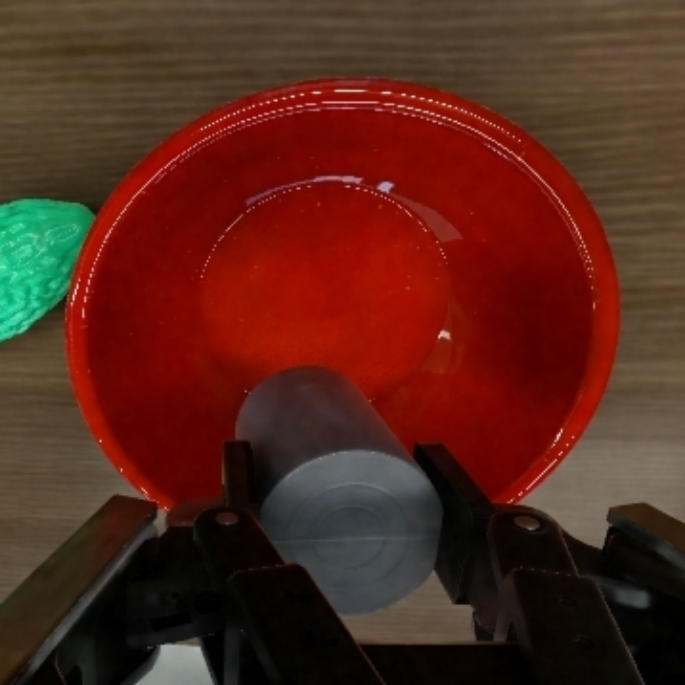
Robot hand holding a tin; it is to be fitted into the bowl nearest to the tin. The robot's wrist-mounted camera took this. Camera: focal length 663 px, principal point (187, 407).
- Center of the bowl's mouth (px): (322, 374)
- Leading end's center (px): (304, 432)
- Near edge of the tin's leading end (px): (300, 365)
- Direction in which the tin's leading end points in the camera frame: [0.00, -0.36, 0.93]
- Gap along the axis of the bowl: 7 mm
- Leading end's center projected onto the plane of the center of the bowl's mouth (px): (304, 418)
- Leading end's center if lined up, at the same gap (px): (322, 387)
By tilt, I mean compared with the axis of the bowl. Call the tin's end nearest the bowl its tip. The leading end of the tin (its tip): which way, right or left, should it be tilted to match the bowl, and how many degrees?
Right, 9°
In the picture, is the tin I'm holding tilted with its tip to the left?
Yes
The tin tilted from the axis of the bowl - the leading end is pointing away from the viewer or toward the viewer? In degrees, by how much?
Away, 11 degrees
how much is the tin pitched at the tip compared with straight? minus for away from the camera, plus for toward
-11°
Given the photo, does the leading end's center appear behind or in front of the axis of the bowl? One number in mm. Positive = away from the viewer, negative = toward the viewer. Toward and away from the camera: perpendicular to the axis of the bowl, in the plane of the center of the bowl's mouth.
16
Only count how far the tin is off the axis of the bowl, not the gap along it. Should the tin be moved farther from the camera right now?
No
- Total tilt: 14 degrees
